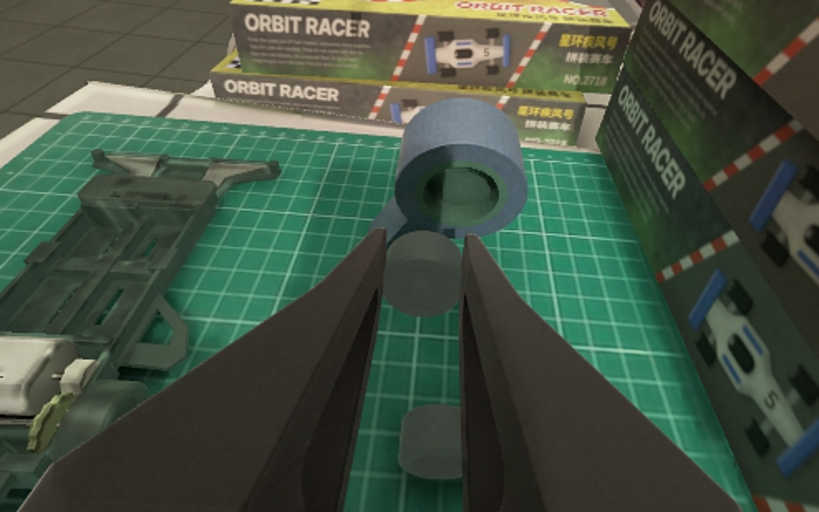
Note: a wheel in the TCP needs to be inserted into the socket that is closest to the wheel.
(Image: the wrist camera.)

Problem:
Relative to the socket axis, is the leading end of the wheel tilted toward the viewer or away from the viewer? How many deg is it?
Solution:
Away, 11.4°
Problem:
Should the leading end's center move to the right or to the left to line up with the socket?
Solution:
Right
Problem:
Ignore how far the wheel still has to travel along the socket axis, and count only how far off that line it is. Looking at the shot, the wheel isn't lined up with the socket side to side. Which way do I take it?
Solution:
Right
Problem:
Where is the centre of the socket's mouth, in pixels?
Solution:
x=461, y=195
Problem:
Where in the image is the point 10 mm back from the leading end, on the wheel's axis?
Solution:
x=422, y=286
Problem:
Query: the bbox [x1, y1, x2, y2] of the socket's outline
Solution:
[423, 166, 498, 221]
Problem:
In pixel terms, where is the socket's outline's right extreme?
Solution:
x=499, y=196
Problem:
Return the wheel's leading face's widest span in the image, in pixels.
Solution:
77 px
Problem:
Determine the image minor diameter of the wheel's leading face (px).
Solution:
60 px
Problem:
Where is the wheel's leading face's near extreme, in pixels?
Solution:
x=424, y=228
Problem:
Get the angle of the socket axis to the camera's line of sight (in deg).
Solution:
44.2°
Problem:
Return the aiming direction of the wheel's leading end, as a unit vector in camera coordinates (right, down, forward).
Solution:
[0.01, -0.44, 0.90]
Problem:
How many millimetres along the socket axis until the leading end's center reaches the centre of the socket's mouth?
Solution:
24 mm
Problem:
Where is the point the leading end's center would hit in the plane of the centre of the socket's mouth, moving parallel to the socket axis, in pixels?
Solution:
x=428, y=199
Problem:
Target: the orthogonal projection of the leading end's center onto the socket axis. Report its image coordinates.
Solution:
x=462, y=256
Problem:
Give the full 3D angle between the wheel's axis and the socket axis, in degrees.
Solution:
11.4°
